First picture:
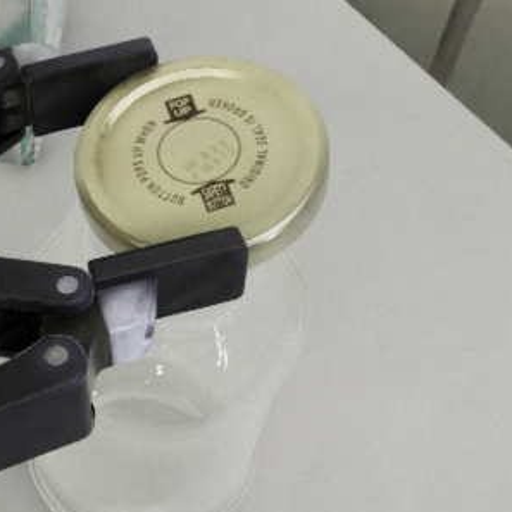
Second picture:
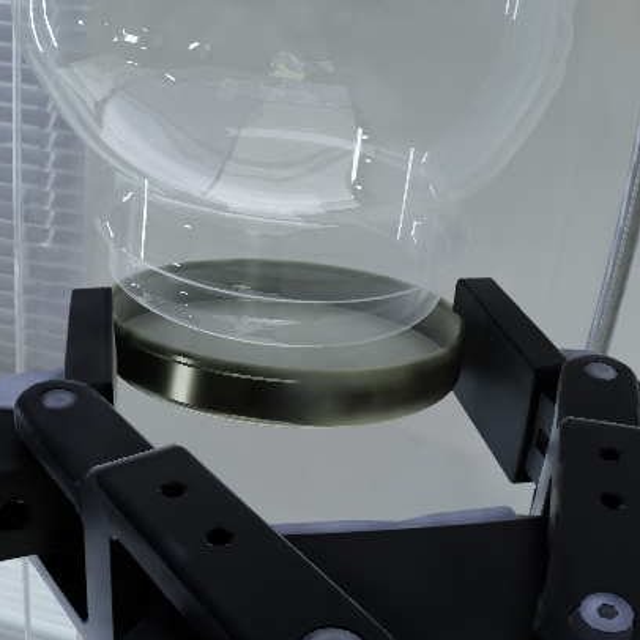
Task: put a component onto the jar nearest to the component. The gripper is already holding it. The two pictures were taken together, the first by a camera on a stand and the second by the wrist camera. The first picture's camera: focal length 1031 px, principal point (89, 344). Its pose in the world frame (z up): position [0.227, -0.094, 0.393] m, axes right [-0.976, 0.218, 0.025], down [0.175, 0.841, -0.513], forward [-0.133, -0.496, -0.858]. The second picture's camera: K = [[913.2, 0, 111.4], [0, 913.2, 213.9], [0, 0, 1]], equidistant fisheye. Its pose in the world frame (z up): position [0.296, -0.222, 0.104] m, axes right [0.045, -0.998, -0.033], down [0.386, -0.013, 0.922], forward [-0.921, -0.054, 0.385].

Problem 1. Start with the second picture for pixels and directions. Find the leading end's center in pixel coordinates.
(285, 304)
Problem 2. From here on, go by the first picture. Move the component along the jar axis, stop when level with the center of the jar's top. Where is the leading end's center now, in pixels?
(196, 199)
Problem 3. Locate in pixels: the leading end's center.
(201, 172)
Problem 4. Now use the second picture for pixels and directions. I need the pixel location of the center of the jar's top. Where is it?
(274, 263)
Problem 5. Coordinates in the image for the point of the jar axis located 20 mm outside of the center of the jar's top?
(262, 363)
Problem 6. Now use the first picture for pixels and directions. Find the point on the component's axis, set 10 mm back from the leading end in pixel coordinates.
(198, 149)
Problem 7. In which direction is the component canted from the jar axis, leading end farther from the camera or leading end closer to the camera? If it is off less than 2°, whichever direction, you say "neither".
Farther
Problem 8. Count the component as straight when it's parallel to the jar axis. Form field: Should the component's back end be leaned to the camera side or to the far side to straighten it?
The back end should be leaned 5° to the far side.
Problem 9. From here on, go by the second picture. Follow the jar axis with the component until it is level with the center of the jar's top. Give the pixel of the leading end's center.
(292, 248)
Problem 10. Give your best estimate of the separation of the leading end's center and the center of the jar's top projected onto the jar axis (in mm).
11.2 mm
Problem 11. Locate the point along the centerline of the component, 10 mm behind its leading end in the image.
(281, 355)
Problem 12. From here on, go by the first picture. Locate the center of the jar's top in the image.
(179, 216)
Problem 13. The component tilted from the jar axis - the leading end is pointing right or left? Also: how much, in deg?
Right, 10°
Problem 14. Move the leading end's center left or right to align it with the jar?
Left
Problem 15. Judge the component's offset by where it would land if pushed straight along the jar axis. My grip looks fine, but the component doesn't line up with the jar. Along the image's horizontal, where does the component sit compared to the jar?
To the right of it.
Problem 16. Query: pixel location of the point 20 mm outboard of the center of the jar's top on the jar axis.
(187, 167)
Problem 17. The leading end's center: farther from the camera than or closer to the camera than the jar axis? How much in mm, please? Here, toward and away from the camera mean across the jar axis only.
Farther, 6.7 mm
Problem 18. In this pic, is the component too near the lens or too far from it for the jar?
Too far
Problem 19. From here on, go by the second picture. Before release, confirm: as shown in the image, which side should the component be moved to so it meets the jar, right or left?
Left
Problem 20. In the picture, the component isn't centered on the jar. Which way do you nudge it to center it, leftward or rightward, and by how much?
Leftward, 2.9 mm
